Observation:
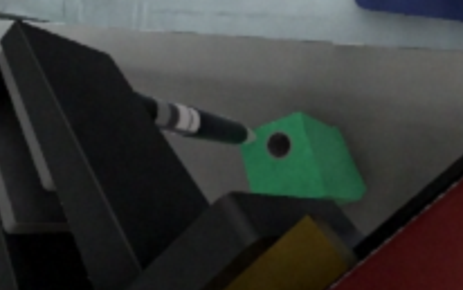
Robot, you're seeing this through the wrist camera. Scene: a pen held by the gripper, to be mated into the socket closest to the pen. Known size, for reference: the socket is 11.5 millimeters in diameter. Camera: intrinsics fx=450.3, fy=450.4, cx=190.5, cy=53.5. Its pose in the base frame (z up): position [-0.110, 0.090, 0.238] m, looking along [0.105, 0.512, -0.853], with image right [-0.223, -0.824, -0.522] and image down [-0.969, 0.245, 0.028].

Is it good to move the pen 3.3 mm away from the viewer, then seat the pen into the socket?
Not yet. That move goes the wrong way. Shift the pen 3.3 mm toward the viewer. Then guide it straight in.
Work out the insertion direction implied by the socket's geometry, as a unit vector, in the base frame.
[-0.32, 0.00, -0.95]
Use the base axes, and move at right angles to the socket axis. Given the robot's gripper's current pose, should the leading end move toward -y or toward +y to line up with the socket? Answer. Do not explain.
-y
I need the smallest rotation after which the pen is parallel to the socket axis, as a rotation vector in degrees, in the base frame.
[0, 2, 0]
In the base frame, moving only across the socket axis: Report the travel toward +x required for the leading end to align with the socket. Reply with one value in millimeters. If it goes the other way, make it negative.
-1.2
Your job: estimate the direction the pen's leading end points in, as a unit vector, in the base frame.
[-0.29, 0.00, -0.96]
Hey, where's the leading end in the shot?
(254, 137)
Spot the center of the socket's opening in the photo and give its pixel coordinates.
(278, 145)
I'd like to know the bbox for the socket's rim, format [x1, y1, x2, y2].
[267, 132, 290, 157]
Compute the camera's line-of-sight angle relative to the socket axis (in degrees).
25
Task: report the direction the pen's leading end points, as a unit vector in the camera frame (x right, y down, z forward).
[0.56, 0.25, 0.79]
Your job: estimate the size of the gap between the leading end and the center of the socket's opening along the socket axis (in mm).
19.3
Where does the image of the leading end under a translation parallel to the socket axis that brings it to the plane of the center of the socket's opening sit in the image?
(272, 143)
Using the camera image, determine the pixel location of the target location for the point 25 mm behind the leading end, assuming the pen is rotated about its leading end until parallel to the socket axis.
(226, 128)
